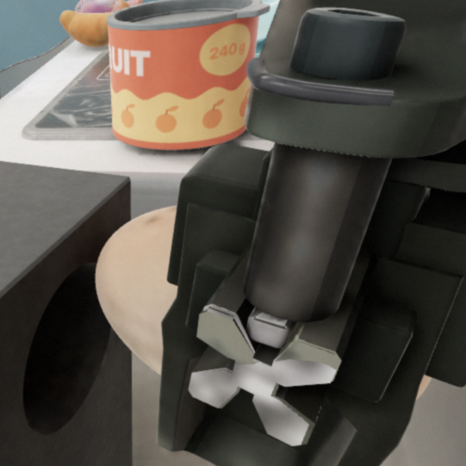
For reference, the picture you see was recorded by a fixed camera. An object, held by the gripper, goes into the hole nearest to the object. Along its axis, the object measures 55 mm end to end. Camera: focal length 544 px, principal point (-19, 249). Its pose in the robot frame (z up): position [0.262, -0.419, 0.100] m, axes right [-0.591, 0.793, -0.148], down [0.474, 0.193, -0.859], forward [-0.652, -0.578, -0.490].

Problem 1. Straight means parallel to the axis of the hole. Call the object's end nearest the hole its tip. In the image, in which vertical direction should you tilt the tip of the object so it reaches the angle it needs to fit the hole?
Down

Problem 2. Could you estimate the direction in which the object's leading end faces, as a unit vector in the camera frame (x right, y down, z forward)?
[-0.75, -0.33, 0.57]

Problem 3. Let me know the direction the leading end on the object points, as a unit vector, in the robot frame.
[-0.08, -0.99, 0.11]

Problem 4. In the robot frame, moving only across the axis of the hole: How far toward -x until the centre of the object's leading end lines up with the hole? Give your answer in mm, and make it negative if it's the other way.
-13.7

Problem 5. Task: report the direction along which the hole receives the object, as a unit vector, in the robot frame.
[0.00, -1.00, 0.00]

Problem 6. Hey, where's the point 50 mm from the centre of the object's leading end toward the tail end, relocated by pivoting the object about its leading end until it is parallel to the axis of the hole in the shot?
(403, 319)

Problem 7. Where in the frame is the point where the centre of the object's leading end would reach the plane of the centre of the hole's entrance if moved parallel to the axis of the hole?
(100, 254)

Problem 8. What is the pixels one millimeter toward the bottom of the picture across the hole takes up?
4.9

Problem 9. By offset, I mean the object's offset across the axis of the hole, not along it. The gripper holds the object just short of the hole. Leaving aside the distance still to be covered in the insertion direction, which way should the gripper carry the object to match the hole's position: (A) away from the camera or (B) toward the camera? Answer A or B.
B

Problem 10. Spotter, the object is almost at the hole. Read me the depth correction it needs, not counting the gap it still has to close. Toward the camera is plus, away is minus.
+1.0 mm

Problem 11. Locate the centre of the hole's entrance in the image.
(73, 348)

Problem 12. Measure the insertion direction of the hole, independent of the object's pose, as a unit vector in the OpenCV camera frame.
[-0.79, -0.19, 0.58]

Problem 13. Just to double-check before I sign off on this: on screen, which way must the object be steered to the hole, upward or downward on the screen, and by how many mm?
Downward, 20.2 mm

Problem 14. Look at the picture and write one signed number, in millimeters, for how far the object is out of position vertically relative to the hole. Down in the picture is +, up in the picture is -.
-20.2 mm

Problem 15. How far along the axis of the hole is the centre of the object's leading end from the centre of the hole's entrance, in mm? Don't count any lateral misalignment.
1.1 mm
